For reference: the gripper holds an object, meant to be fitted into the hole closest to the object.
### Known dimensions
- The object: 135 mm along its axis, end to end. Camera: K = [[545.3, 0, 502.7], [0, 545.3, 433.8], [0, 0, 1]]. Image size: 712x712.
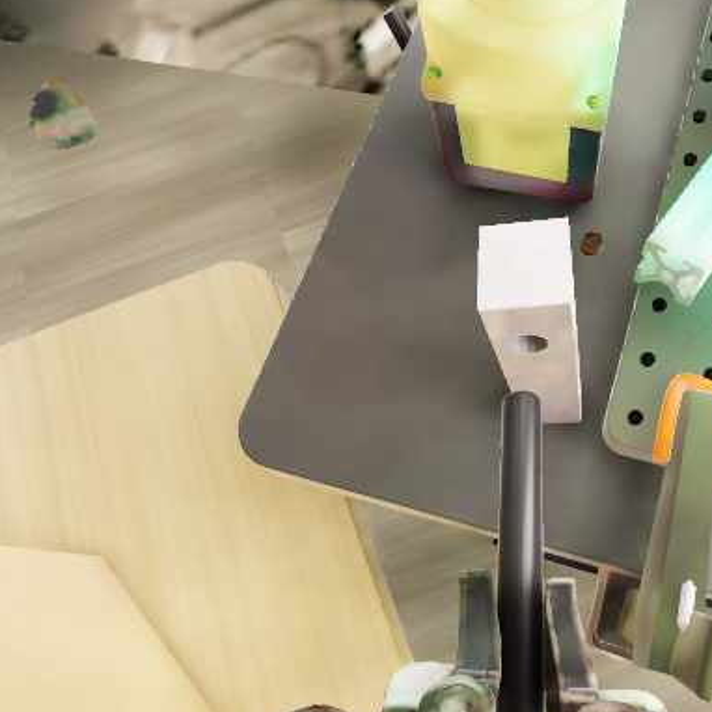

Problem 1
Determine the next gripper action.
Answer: Swing the object's back end 12 deg away from the camera, pivoting on its leading end. Move the object 2 mm right and 2 mm toward the camera. Then slide it straight in.

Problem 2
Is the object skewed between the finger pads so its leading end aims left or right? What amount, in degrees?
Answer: 0 deg
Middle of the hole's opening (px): [528, 344]
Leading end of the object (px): [522, 398]
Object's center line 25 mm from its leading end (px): [521, 477]
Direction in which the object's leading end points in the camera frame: [0.02, -0.87, 0.49]
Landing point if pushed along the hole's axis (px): [521, 348]
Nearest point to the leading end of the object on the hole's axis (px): [528, 394]
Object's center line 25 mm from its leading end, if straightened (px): [522, 483]
